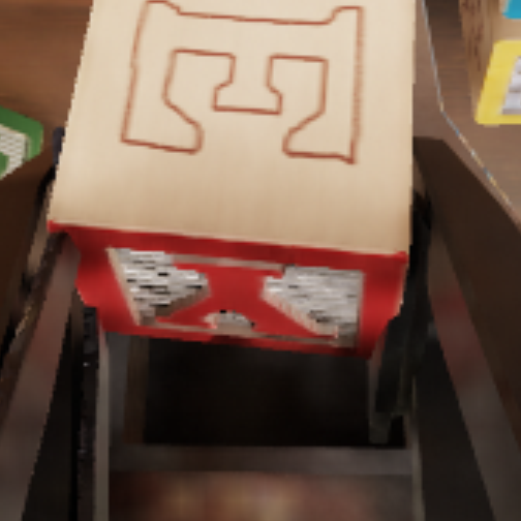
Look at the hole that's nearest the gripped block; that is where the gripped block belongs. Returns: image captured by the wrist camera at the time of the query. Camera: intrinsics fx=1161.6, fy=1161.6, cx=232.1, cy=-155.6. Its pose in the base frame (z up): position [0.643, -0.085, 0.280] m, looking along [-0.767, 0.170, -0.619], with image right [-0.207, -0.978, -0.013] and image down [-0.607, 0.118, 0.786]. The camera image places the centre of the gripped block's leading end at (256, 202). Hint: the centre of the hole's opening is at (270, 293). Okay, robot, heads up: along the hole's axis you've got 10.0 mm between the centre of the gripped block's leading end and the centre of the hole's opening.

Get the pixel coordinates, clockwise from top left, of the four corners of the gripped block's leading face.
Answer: (143, 67), (398, 86), (391, 362), (96, 332)
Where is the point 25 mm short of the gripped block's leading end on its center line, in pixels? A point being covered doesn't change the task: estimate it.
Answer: (245, 96)
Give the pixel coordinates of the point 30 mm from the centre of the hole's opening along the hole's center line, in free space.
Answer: (261, 188)
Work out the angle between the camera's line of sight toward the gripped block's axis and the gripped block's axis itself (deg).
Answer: 22°
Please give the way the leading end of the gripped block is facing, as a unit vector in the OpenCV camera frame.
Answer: [0.06, 0.62, 0.78]
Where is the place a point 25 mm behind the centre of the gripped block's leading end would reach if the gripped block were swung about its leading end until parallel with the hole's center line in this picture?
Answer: (247, 97)
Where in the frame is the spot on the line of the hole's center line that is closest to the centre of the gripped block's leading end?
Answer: (267, 262)
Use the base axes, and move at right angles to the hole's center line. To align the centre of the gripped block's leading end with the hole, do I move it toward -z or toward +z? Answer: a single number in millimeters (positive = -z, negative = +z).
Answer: -6
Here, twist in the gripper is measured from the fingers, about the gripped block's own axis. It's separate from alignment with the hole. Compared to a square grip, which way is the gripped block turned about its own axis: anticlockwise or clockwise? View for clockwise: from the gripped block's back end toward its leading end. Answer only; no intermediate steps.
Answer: clockwise
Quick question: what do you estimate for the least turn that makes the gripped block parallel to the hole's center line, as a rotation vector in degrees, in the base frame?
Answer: [0, 0, 0]
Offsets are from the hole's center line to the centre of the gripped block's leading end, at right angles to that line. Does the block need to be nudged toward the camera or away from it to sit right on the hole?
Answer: Toward it
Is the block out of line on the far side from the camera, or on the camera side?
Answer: On the far side from the camera, 7 mm.
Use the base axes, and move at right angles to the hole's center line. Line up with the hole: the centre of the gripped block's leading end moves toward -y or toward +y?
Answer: -y
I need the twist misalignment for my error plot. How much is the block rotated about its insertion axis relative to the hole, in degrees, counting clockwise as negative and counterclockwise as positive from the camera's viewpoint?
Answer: -5°
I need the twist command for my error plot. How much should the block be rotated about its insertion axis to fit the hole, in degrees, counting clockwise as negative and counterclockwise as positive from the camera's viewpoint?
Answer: 5°
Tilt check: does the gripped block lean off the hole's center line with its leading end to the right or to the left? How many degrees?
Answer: 0°
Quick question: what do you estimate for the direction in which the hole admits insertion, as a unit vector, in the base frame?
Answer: [-0.99, 0.16, 0.00]
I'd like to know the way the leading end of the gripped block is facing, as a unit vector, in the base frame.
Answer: [-0.99, 0.15, 0.01]
